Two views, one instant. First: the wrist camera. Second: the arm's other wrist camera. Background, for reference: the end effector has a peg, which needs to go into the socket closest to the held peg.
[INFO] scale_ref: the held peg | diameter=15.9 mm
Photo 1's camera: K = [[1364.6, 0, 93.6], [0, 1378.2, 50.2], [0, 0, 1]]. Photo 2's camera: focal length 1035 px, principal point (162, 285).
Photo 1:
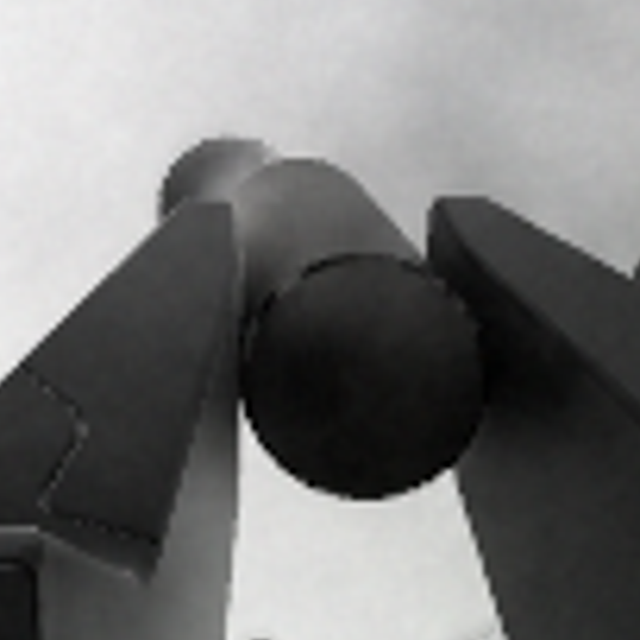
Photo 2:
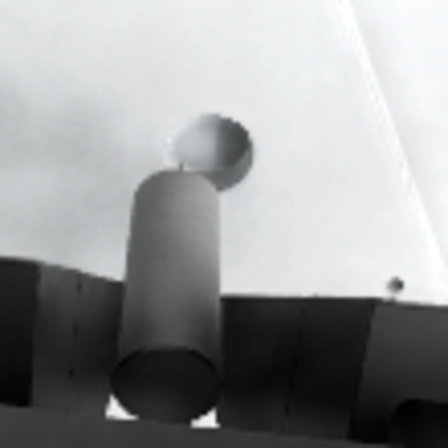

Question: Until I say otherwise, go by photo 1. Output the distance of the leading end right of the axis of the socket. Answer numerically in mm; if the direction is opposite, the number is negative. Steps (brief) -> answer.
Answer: Leading end at (299, 237), socket at (233, 212)
Gap along the axis ≈ 18.5 mm
Pushed straight in, it lands at (289, 207)
Its miss has a component of 55.2 px right
Scale that way ≈ 8.87 px/mm
Offset = 55.2 / 8.87 = 6.2 mm
So: 6.2
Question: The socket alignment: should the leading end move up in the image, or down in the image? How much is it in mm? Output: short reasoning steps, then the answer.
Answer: Leading end at (299, 237), socket at (233, 212)
Gap along the axis ≈ 18.5 mm
Pushed straight in, it lands at (289, 207)
Its miss has a component of 6.0 px up in the image
Scale that way ≈ 8.84 px/mm
Offset = 6.0 / 8.84 = 0.7 mm
So: Down, 0.7 mm
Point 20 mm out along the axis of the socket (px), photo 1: (237, 246)
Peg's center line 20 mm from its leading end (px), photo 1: (319, 280)
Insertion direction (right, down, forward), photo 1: [0.08, -0.05, 1.00]
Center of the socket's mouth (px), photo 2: (209, 155)
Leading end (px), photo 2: (176, 205)
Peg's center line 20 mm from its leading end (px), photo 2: (172, 269)
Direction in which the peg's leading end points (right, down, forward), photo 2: [0.04, -0.60, 0.80]
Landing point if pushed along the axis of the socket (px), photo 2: (177, 154)
